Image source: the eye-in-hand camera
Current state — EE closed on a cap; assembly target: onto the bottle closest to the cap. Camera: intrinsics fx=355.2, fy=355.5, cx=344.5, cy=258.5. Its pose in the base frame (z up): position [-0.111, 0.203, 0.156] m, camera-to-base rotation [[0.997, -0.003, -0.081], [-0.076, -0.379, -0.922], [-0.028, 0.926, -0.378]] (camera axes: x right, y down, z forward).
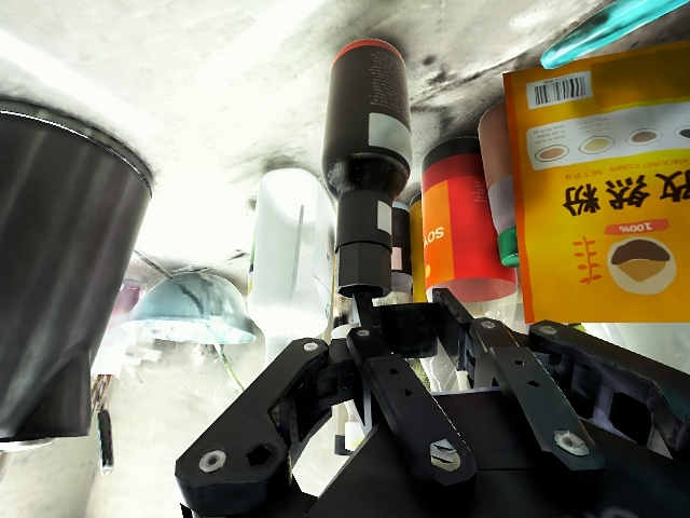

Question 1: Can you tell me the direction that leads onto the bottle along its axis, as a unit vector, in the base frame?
[0.00, 0.00, -1.00]

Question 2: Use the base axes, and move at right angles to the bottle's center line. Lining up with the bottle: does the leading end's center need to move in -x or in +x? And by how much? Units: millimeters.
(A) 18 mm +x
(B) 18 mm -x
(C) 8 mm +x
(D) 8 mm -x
B

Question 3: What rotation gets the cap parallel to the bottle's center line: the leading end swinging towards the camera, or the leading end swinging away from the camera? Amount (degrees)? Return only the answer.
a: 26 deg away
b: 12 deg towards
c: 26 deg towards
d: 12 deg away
d

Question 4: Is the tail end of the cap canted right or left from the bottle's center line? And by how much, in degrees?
5 deg right

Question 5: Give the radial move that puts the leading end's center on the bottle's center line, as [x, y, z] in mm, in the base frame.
[-17.6, 0.5, 0.0]
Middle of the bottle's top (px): x=362, y=292
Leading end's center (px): x=398, y=305
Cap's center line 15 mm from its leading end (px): x=402, y=336
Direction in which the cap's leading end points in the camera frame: [-0.08, -0.98, 0.18]
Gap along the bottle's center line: 6 mm
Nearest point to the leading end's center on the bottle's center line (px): x=362, y=304
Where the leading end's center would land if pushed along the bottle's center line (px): x=398, y=292
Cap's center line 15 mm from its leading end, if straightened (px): x=399, y=336
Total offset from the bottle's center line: 18 mm
